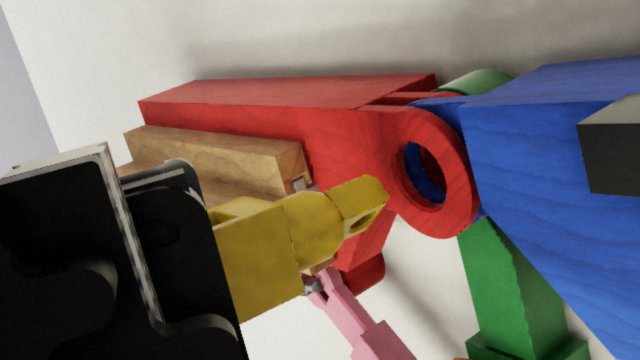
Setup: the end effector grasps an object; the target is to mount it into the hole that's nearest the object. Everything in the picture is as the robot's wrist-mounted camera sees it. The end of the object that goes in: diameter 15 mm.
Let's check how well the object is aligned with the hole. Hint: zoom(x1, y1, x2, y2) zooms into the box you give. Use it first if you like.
zoom(190, 20, 520, 350)
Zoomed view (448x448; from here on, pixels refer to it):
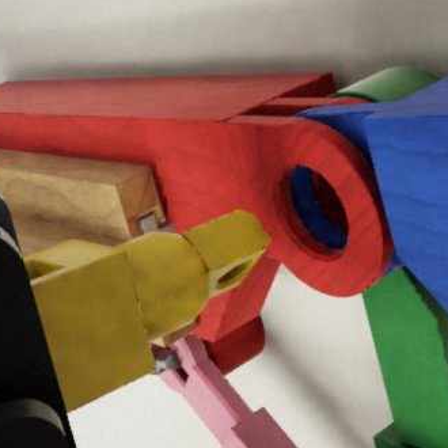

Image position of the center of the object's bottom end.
(252, 242)

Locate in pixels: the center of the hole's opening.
(309, 213)

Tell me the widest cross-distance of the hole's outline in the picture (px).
101 px

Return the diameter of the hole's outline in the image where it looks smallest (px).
60 px

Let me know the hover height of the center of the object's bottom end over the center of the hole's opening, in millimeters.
9.8 mm

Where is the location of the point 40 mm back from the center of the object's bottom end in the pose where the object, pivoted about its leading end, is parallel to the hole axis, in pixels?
(77, 337)

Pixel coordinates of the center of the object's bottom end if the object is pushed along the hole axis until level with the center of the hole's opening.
(289, 222)

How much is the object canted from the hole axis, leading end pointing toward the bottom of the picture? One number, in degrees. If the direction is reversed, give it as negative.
4

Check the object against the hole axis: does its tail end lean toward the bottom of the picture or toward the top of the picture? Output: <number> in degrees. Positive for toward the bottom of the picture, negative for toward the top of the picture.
-4

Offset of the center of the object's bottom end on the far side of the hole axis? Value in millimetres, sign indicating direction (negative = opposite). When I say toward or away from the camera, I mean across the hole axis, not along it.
7.2

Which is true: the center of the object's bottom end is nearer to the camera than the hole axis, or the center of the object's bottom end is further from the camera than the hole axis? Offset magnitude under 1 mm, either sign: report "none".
further
